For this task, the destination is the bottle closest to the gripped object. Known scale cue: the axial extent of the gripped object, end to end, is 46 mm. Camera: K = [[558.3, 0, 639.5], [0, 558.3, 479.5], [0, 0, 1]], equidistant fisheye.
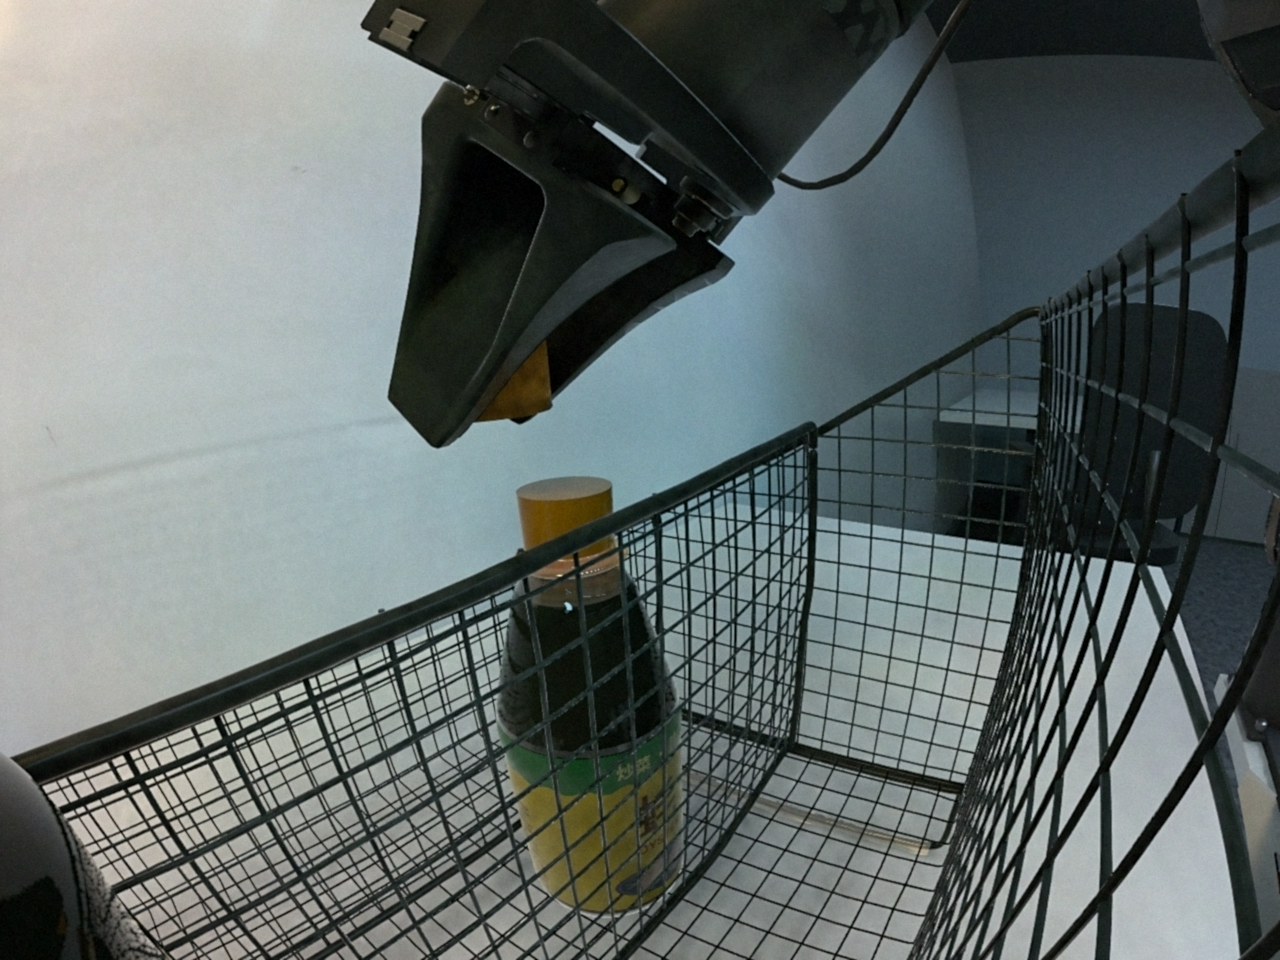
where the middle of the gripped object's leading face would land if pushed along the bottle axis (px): (502, 489)
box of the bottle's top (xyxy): [515, 476, 611, 500]
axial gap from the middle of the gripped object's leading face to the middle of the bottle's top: 20.3 mm
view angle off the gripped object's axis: 84°
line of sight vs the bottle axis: 77°
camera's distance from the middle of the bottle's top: 14.5 cm
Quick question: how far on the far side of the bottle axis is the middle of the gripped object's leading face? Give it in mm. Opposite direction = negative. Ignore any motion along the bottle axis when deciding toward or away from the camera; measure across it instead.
4.2
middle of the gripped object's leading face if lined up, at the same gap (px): (557, 409)
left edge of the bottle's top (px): (515, 492)
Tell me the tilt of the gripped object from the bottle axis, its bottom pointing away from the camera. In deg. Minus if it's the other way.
1
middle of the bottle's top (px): (563, 487)
